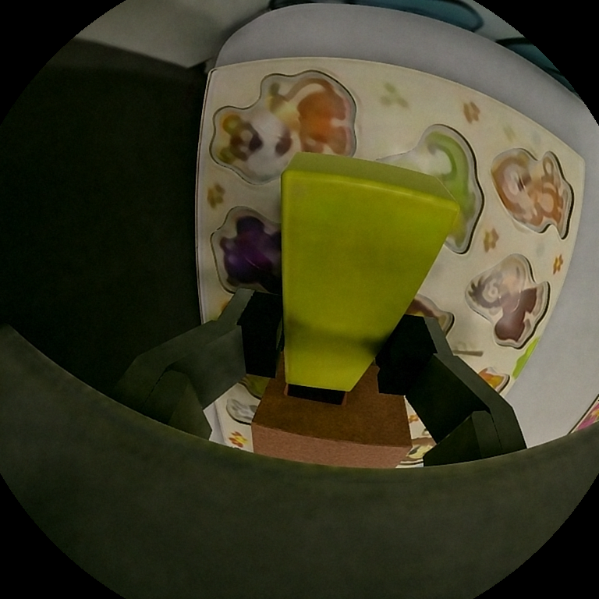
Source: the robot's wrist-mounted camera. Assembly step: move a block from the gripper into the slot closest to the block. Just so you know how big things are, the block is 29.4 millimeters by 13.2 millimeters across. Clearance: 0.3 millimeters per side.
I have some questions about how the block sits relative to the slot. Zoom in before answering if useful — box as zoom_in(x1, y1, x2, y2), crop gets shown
zoom_in(240, 180, 540, 480)
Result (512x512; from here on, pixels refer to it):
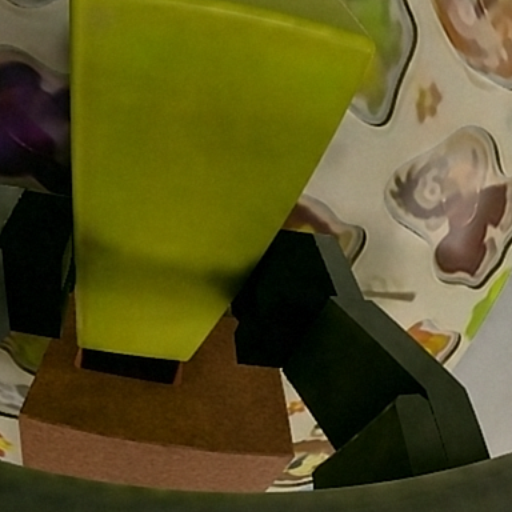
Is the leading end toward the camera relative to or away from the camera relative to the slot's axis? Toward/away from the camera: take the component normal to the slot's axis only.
Toward
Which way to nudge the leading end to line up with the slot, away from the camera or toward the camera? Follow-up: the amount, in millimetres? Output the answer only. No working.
Away, 1.6 mm
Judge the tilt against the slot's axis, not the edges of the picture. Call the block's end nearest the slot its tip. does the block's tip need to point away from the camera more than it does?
no
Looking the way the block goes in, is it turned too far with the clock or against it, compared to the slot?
Against it
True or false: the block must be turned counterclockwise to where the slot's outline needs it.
False
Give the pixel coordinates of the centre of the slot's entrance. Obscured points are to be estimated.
[130, 359]
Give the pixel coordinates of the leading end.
[135, 333]
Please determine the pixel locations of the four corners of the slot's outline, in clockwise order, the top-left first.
[84, 333], [182, 351], [181, 386], [73, 366]
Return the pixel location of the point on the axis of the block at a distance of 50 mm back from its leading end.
[170, 219]
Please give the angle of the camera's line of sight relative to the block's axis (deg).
21.9°
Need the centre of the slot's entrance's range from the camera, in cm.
11.9 cm
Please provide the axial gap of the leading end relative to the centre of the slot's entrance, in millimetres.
12.0 mm
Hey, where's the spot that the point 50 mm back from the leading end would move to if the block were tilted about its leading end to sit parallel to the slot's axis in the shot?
[168, 150]
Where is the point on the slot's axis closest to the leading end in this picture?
[136, 329]
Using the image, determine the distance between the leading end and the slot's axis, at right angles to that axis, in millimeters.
1.6 mm
